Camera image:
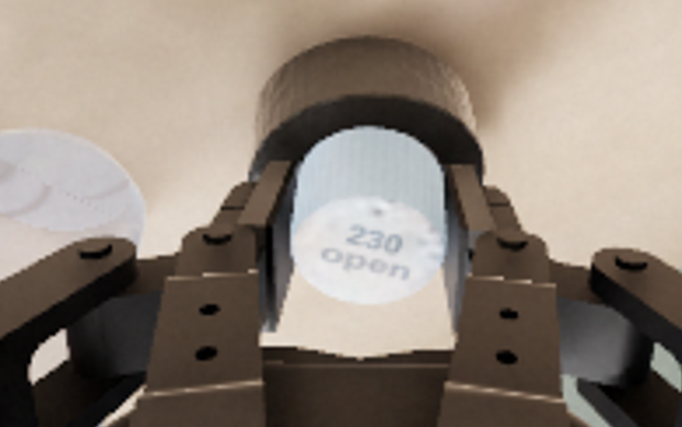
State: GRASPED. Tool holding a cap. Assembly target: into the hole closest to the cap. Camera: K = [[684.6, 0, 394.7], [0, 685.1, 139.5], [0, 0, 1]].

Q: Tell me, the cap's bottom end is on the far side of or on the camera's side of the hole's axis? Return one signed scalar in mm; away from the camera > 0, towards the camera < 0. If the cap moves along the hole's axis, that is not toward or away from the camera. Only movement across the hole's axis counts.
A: -4.2
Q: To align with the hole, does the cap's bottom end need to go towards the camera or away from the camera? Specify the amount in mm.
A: 4.2 mm away
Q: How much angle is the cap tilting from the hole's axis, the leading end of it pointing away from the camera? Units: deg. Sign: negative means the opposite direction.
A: 8
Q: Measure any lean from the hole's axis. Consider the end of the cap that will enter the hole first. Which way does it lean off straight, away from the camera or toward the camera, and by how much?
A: Away from the camera, 8°
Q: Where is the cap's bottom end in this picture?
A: x=371, y=184
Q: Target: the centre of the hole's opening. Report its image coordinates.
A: x=368, y=185
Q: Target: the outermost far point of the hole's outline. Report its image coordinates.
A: x=373, y=232
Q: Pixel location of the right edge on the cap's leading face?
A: x=443, y=182
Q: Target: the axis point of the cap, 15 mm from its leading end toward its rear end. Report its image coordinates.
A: x=369, y=229
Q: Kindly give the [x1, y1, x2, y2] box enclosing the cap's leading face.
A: [298, 125, 443, 237]
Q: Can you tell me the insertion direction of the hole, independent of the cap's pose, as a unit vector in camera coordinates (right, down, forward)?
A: [-0.09, -0.69, 0.72]
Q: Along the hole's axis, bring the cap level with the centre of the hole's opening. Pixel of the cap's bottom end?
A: x=369, y=173
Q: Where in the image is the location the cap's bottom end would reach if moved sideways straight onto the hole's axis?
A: x=369, y=197
